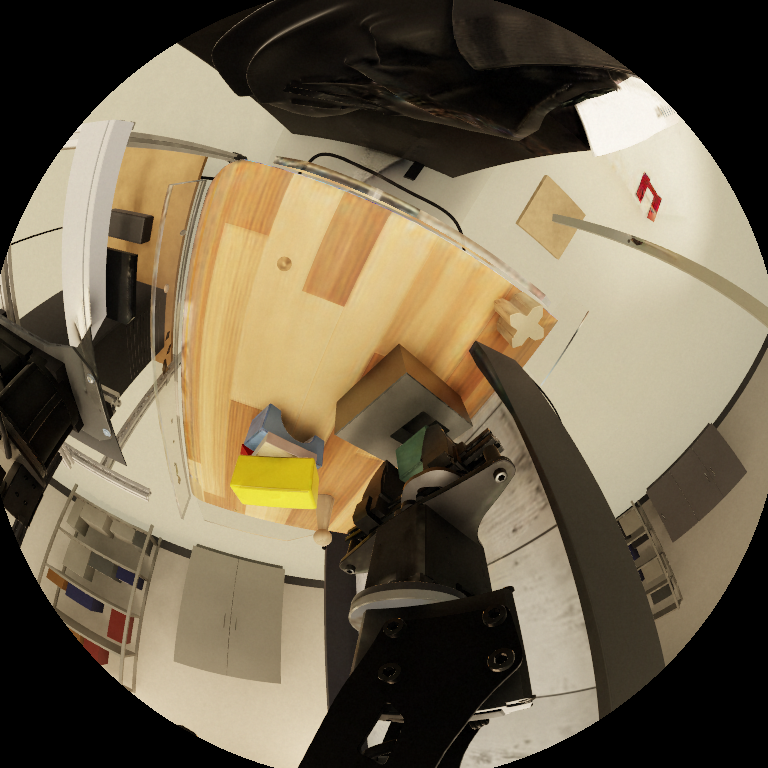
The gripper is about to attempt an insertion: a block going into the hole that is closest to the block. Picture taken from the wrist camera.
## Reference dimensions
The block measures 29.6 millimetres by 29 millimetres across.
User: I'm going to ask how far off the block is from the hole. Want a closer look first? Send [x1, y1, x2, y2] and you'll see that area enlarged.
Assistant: [370, 390, 470, 490]
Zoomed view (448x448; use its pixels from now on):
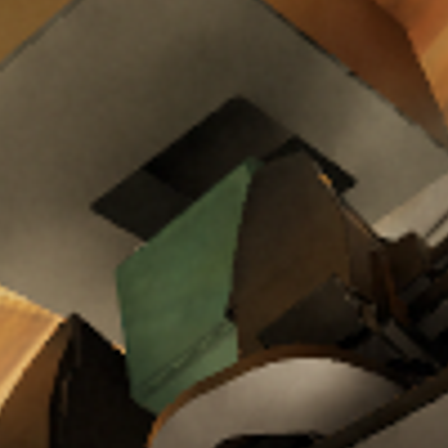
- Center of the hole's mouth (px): [226, 195]
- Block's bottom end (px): [240, 258]
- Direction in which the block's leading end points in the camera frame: [-0.06, -0.43, 0.90]
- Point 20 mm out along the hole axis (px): [249, 295]
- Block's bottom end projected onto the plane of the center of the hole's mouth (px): [233, 228]
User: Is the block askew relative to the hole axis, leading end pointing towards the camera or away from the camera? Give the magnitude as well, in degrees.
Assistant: Away, 12°
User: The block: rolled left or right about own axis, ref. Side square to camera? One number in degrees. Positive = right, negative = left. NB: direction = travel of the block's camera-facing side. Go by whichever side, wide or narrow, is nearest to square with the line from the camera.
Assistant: -29
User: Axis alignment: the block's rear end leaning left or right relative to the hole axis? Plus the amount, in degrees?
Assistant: Right, 2°
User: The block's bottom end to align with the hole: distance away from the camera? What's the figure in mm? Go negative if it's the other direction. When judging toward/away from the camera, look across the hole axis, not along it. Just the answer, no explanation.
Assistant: -8
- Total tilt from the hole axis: 12°
